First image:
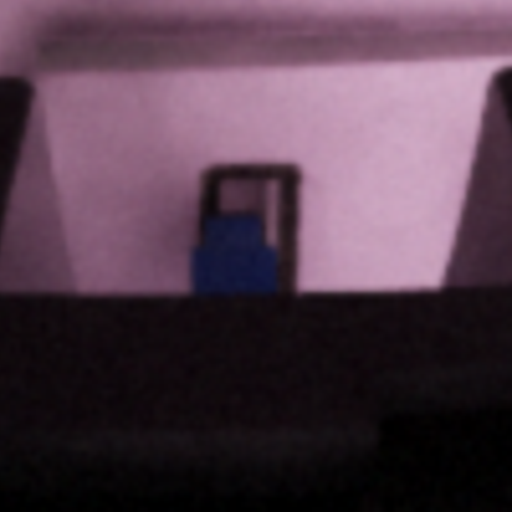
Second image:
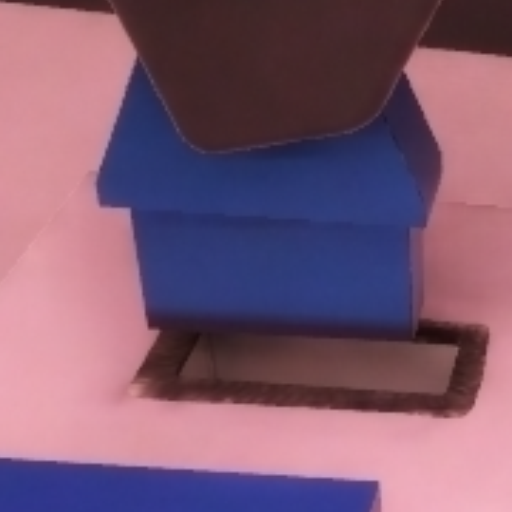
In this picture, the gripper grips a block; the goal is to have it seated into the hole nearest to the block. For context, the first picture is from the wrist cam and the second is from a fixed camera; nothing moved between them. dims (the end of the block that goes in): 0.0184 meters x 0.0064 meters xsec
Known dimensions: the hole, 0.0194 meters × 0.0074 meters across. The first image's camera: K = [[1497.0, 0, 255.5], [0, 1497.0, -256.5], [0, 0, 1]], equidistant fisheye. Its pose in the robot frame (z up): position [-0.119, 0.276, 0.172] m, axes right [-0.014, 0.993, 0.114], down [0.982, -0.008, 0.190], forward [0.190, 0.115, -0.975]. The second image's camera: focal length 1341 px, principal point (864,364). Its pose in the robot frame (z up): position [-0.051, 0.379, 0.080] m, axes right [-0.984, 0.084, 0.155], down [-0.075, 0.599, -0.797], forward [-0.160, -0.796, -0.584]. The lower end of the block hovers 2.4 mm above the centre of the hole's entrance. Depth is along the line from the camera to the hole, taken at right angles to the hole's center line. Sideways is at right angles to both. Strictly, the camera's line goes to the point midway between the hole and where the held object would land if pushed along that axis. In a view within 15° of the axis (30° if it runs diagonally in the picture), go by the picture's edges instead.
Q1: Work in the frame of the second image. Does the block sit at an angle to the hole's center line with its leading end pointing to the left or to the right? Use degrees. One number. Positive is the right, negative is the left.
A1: -1

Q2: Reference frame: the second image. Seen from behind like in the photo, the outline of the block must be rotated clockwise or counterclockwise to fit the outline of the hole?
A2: clockwise

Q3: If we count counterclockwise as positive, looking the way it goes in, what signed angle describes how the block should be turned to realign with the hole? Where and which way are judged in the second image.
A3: -3°

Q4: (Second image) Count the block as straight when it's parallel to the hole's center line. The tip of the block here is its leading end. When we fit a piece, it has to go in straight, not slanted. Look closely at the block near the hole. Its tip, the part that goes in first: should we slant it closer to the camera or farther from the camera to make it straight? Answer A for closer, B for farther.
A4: B

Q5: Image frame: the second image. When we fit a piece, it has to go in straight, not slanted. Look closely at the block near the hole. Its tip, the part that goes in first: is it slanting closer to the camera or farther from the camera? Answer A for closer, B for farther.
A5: A

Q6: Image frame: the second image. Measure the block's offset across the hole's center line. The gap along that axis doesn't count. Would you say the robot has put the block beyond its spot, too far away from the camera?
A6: Yes

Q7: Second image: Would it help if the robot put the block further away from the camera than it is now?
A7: No

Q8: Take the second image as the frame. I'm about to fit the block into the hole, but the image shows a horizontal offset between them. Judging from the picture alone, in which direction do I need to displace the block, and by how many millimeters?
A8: Right, 1.9 mm.
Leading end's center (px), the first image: (234,278)
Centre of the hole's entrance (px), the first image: (248,249)
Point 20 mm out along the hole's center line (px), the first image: (268,340)
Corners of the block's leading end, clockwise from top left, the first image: (204,212), (259,210), (264,339), (211,341)
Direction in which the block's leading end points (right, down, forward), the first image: [-0.03, -0.19, 0.98]
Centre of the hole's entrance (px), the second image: (323,356)
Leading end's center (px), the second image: (291,314)
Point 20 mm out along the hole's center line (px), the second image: (299,119)
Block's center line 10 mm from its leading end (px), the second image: (281,193)
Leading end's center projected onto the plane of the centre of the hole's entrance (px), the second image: (294,339)
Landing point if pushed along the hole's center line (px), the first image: (232,267)

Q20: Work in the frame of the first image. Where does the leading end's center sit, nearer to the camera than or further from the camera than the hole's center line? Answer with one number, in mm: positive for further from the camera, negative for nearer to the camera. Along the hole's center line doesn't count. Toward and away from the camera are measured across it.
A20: 2.1

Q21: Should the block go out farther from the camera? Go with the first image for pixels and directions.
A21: No
